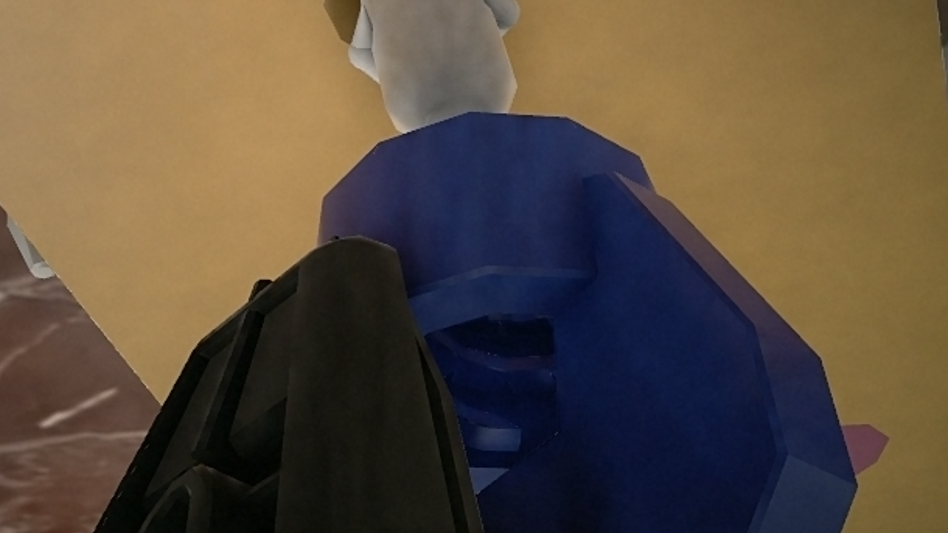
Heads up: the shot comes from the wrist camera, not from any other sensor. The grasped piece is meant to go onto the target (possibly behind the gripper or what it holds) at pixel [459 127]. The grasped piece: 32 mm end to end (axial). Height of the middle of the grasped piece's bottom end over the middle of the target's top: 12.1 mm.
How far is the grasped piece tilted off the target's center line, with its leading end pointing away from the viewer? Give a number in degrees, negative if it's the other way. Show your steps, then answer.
If it were straight, the grasped piece would be seen about 50° from end-on
It's seen about 48° from end-on
Its back end leans 50 - 48 = 2° toward the viewer, so its leading end points away from the viewer
Answer: 2
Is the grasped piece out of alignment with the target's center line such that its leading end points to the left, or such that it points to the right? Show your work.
Leading end at (488, 231)
10 mm back along its center line: (503, 362)
If it were straight, that would be at (524, 361)
The difference has a component of 20.2 px to the left
At about 17.53 px/mm, that's 20.2 / 17.53 = 1.2 mm
Its back end leans asin(1.2 / 10) = 7° that way, so its leading end points to the right
Answer: Right
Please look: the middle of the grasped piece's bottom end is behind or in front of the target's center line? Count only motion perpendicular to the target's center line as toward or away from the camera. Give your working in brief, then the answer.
Leading end at (488, 231), target at (459, 127)
Gap along the axis ≈ 12.1 mm
Pushed straight on, it lands at (451, 96)
Its miss has a component of 31.3 px toward the viewer
Scale that way ≈ 10.33 px/mm
Offset = 31.3 / 10.33 = 3.0 mm
Answer: In front
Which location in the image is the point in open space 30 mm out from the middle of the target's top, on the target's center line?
(565, 508)
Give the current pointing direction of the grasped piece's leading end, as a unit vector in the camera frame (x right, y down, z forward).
[-0.04, -0.68, 0.73]
